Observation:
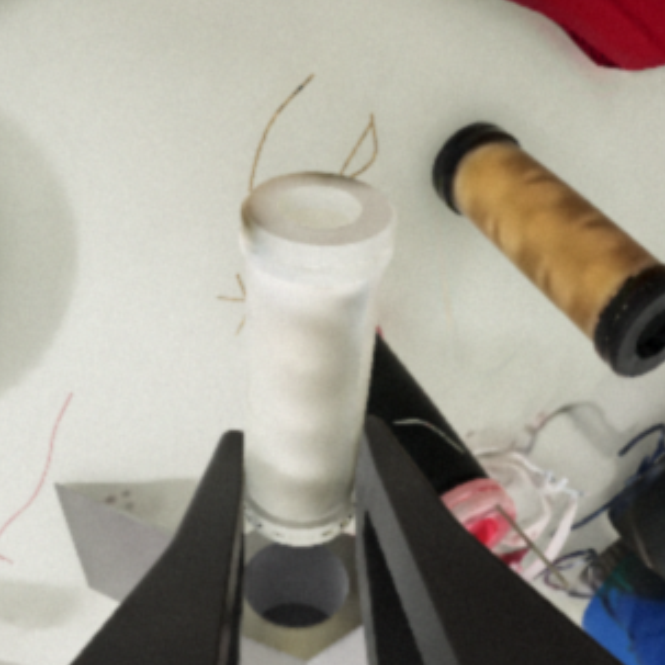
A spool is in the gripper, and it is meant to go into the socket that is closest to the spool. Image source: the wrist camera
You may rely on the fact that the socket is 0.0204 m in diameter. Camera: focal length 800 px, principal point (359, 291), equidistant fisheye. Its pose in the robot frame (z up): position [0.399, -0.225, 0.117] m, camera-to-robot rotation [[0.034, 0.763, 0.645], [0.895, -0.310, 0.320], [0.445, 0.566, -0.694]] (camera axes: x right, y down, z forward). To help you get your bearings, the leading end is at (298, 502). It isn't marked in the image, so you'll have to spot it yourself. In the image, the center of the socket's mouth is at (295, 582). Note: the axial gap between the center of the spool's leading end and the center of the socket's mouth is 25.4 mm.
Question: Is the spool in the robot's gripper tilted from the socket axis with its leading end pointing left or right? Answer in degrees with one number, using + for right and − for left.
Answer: -1
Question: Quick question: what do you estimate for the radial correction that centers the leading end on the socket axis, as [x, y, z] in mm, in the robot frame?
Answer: [0.0, -0.4, 0.1]
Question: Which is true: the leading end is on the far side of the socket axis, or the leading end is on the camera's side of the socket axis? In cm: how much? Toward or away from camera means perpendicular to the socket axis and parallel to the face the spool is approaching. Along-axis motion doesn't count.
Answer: Far side, 0.02 cm
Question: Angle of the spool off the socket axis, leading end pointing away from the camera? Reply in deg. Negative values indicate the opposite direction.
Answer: -1
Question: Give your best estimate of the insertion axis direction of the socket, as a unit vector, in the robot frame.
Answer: [0.99, -0.12, 0.00]
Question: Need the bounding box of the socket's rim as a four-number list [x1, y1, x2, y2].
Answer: [242, 539, 348, 627]
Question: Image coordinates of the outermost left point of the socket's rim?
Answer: (242, 580)
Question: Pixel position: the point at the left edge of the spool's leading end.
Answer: (241, 499)
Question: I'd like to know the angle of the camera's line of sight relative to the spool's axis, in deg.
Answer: 39°
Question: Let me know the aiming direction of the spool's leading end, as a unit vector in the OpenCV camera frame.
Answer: [-0.09, 0.80, 0.59]
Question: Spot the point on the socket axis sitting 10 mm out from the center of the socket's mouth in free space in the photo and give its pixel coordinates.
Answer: (295, 553)
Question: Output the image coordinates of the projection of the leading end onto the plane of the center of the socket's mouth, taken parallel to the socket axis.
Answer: (297, 581)
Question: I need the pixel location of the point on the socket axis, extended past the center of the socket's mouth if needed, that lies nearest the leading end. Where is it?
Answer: (296, 503)
